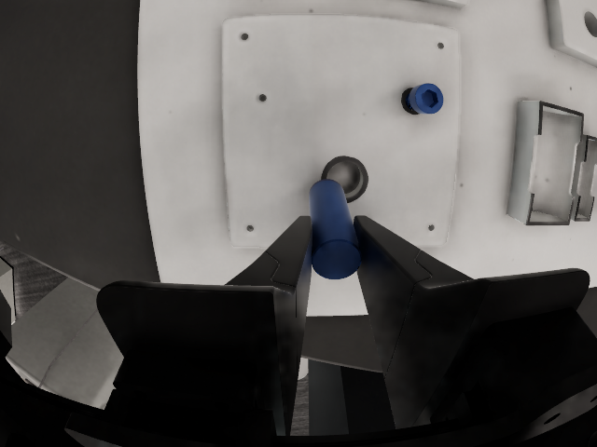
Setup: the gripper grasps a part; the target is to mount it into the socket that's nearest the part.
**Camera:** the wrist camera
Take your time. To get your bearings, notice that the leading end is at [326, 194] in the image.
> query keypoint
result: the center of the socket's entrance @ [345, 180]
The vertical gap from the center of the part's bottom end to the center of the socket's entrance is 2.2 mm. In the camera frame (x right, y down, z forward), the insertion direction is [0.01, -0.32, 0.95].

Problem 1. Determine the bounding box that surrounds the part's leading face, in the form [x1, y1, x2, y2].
[308, 178, 343, 210]
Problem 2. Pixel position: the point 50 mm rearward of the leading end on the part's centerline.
[336, 260]
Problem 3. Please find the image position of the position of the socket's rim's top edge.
[345, 161]
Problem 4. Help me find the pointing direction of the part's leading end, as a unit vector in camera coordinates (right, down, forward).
[0.01, -0.49, 0.87]
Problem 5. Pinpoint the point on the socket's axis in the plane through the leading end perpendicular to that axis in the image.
[345, 180]
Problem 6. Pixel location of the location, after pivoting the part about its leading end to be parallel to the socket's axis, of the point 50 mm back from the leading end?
[338, 233]
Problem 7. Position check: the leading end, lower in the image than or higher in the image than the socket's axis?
Lower
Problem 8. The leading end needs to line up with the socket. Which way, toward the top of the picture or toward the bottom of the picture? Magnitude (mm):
Up, 6.6 mm
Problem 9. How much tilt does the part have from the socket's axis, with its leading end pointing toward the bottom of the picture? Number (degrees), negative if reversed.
-11
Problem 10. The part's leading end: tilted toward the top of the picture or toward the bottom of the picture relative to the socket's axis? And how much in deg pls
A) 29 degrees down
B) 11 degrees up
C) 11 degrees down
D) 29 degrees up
B
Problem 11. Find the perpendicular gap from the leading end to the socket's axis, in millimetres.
10.9 mm
